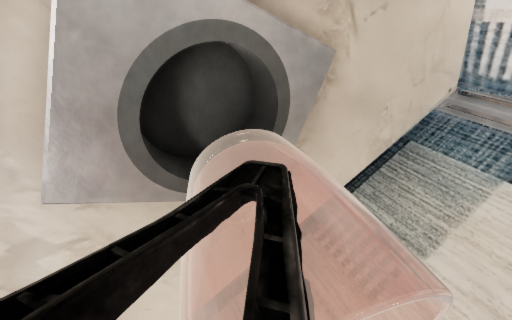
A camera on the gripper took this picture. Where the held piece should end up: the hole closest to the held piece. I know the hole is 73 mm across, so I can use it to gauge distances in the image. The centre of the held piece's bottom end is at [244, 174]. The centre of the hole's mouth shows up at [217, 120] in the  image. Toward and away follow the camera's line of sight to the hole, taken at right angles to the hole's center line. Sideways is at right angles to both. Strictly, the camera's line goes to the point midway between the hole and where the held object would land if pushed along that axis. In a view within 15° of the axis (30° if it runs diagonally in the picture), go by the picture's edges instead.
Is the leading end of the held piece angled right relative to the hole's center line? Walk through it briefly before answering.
Leading end at [244, 174]
10 mm back along its center line: [249, 186]
If it were straight, that would be at [252, 184]
The difference has a component of 4.1 px left
At about 1.86 px/mm, that's 4.1 / 1.86 = 2.2 mm
Its rear end leans asin(2.2 / 10) = 13° that way, so its leading end points right
So: yes
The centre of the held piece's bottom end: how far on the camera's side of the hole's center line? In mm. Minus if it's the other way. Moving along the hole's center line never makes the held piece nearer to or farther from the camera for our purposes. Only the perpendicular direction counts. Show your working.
Leading end at [244, 174], hole at [217, 120]
Gap along the axis ≈ 8.7 mm
Pushed straight in, it lands at [237, 166]
Its miss has a component of 46.9 px farther from the camera
Scale that way ≈ 1.47 px/mm
Offset = 46.9 / 1.47 = 31.9 mm
So: -31.9
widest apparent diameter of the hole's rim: 146 px
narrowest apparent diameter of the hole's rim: 131 px
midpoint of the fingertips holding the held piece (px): [285, 240]
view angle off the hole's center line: 31°
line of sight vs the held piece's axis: 44°
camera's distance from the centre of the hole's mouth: 13.0 cm
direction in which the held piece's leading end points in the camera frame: [-0.30, -0.59, 0.75]
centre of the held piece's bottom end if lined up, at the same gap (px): [224, 126]
